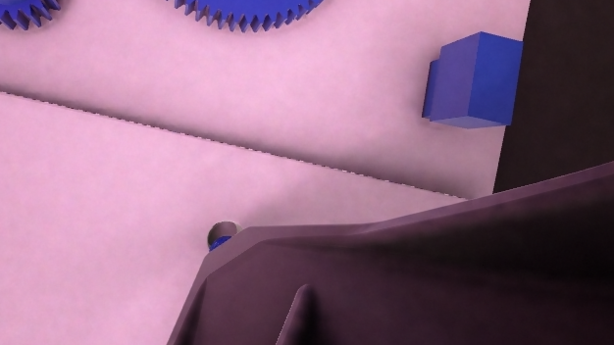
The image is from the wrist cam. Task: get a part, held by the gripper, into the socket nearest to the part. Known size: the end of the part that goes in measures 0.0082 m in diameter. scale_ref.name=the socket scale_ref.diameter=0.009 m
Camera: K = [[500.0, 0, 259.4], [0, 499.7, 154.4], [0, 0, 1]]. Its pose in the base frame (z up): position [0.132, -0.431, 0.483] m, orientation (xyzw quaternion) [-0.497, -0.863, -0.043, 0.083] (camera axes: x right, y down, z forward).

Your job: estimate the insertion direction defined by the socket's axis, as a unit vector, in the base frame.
[0.00, 0.00, -1.00]
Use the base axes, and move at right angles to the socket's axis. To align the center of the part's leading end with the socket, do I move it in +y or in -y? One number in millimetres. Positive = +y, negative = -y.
0.0
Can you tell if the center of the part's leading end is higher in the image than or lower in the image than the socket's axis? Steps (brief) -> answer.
Leading end at (225, 252), socket at (226, 239)
Gap along the axis ≈ 7.3 mm
Pushed straight in, it lands at (222, 246)
Its miss has a component of 7.0 px down in the image
Scale that way ≈ 4.11 px/mm
Offset = 7.0 / 4.11 = 1.7 mm
So: lower
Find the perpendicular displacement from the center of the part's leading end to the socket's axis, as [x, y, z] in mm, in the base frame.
[-2.0, 0.0, 0.0]
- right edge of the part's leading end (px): (243, 251)
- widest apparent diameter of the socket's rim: 38 px
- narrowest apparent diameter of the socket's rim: 36 px
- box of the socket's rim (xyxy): [207, 221, 244, 258]
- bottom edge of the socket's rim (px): (226, 258)
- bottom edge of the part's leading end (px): (225, 269)
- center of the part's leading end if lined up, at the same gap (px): (230, 244)
